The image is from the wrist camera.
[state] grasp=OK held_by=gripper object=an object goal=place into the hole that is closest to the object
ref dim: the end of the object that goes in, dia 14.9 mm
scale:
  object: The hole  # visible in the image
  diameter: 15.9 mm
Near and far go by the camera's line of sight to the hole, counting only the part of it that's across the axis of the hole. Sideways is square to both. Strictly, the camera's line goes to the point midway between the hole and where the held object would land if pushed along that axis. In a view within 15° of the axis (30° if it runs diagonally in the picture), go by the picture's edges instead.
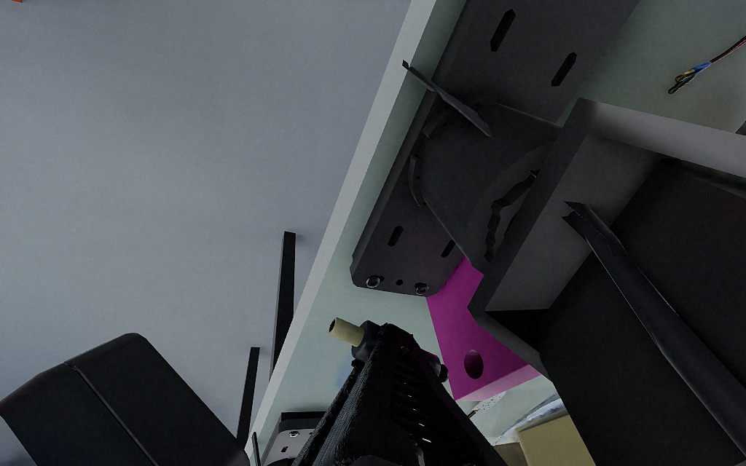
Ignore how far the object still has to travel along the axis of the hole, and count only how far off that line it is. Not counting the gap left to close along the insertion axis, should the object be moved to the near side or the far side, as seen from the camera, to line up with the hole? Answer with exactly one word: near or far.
far

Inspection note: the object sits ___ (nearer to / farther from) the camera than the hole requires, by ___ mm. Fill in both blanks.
Nearer to, 7.5 mm

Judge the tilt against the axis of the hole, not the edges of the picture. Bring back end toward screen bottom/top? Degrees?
Toward screen bottom, 16.4°

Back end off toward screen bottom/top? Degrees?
Toward screen top, 16.4°

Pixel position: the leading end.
(444, 374)

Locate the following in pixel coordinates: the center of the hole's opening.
(473, 364)

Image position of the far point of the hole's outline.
(464, 364)

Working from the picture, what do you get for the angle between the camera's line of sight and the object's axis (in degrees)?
52.1°

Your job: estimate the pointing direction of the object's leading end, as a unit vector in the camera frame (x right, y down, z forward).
[0.84, 0.47, 0.26]

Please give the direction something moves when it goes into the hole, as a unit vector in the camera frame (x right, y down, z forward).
[0.90, 0.22, 0.38]

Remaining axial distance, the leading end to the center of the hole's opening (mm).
28.4 mm

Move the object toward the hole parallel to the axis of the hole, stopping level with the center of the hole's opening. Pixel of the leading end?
(484, 376)

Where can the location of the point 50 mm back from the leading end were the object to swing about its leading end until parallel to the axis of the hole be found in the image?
(357, 371)
